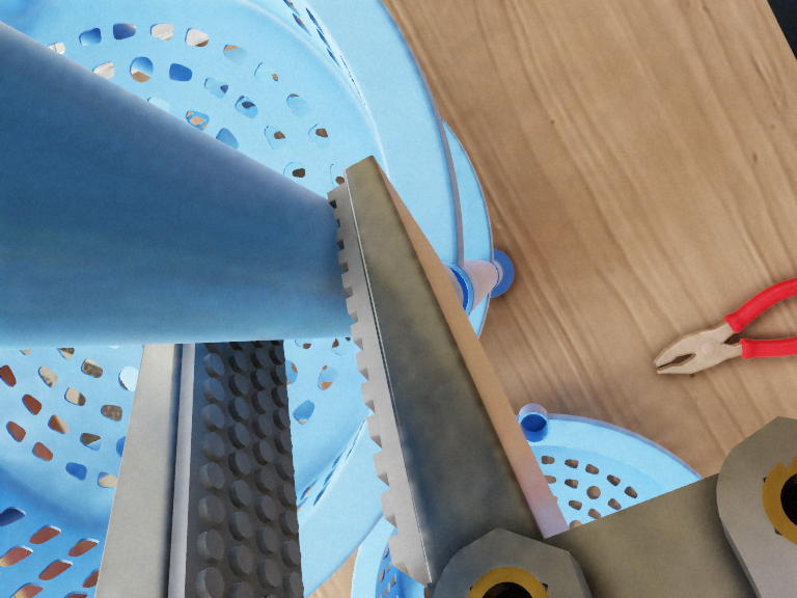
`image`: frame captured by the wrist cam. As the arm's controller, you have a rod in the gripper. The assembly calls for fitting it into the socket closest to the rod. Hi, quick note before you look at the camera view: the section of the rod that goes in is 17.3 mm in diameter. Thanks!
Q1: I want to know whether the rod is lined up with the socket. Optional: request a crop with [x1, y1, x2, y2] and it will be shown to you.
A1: [380, 240, 500, 360]
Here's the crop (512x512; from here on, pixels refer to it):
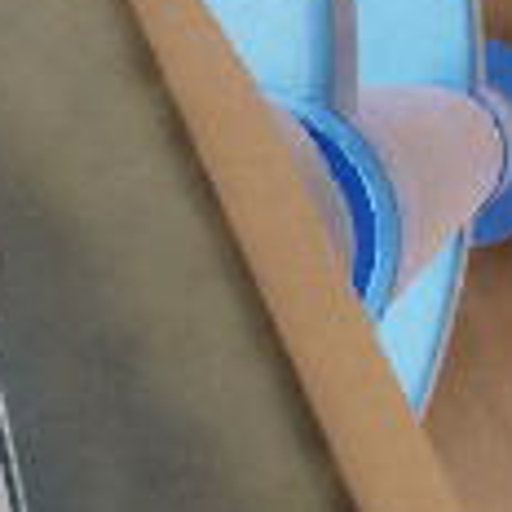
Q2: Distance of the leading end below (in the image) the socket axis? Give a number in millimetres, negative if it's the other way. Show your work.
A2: Leading end at (235, 249), socket at (241, 240)
Gap along the axis ≈ 3.6 mm
Pushed straight in, it lands at (242, 246)
Its miss has a component of 5.9 px down in the image
Scale that way ≈ 13.96 px/mm
Offset = 5.9 / 13.96 = 0.4 mm
Answer: 0.4
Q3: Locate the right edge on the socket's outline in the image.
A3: (378, 242)
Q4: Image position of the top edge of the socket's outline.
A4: (241, 103)
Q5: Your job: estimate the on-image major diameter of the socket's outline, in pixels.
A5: 273 px
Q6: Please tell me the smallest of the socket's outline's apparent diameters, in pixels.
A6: 268 px
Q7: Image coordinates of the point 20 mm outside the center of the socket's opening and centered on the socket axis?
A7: (201, 258)
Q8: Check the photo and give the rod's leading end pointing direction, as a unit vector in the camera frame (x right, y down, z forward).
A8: [0.25, 0.05, 0.97]
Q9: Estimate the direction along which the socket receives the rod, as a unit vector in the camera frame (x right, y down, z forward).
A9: [0.18, -0.06, 0.98]
